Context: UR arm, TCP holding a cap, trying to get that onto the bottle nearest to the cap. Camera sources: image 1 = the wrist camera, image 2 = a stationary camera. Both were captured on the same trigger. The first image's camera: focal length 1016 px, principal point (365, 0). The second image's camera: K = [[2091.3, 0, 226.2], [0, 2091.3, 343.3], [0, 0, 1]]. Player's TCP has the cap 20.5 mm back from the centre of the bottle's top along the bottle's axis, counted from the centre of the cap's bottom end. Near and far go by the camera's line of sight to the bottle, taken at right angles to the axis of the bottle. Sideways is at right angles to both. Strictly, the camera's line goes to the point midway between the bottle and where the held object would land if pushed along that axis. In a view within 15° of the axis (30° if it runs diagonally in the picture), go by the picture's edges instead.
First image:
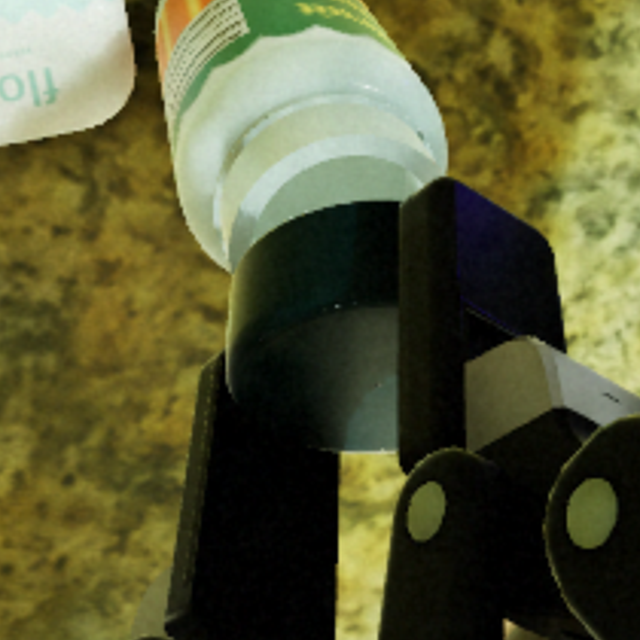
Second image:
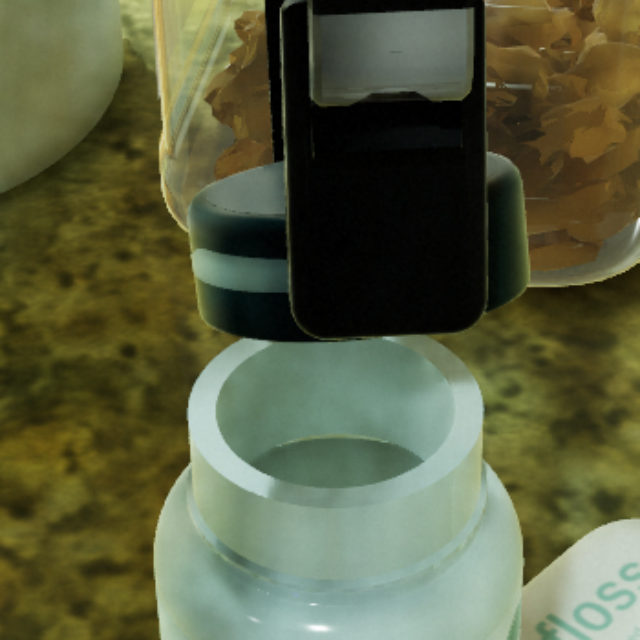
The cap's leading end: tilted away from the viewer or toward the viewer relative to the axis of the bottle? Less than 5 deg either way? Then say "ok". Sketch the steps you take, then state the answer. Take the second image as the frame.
If it were straight, the cap would be seen about 52° from end-on
It's seen about 75° from end-on
Its rear end leans 75 - 52 = 23° away from the viewer, so its leading end points toward the viewer
So: toward

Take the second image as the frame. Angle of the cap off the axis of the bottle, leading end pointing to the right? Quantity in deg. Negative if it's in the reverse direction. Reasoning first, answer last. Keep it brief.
Leading end at (364, 294)
10 mm back along its center line: (355, 215)
If it were straight, that would be at (363, 228)
The difference has a component of 8.2 px to the left
At about 8.35 px/mm, that's 8.2 / 8.35 = 1.0 mm
Its rear end leans asin(1.0 / 10) = 6° that way, so its leading end points to the right
So: 6

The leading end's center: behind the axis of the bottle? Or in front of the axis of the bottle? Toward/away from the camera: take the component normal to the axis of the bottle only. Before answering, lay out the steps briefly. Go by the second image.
The second image: leading end at (364, 294), bottle at (334, 405)
The first image: leading end at (373, 290), bottle at (346, 241)
Let g be the gap along the axis, d the offset away from the second image's camera, and s the offset to the right in the second image
s ≈ 3.7 mm
In the second image it looks 13.5 mm out along the axis: 0.75 g + 0.66 d - 0.01 s = 13.5
In the first image it looks 0.8 mm across the axis (right is positive): -0.88 d - 0.47 s = 0.8
Solving: g = 20.6 mm, d = -2.9 mm
So: in front
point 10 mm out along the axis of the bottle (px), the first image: (361, 276)
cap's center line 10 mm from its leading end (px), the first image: (377, 353)
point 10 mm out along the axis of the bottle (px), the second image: (334, 346)
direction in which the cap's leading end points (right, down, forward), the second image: [0.12, 0.95, 0.27]
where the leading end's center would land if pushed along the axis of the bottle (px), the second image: (364, 420)
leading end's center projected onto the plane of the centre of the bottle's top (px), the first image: (341, 216)

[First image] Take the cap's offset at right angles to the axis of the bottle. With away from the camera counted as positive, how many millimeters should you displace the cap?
4.7 mm

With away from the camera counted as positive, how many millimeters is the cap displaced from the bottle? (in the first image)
-4.7 mm
